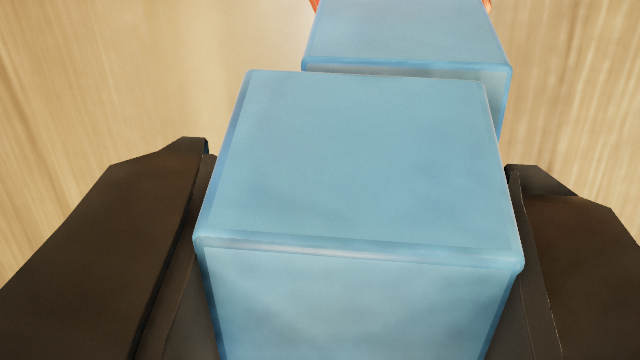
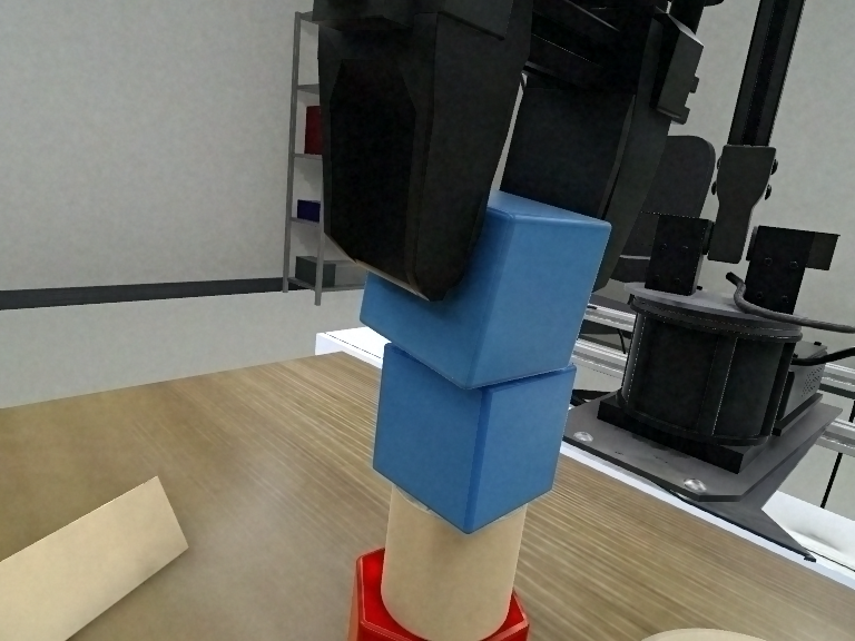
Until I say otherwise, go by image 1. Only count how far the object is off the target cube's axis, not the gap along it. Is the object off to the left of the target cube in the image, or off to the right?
It's off to the left.

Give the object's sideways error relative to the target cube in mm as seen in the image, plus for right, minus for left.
-5.9 mm

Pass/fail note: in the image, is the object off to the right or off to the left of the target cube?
Off to the left

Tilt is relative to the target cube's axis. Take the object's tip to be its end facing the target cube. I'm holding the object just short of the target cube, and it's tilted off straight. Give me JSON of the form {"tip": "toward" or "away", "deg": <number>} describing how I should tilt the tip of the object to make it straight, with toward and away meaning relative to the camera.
{"tip": "away", "deg": 7}

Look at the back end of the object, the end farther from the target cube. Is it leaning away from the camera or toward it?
Away

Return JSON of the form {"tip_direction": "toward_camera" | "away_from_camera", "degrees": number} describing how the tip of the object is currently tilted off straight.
{"tip_direction": "toward_camera", "degrees": 7}
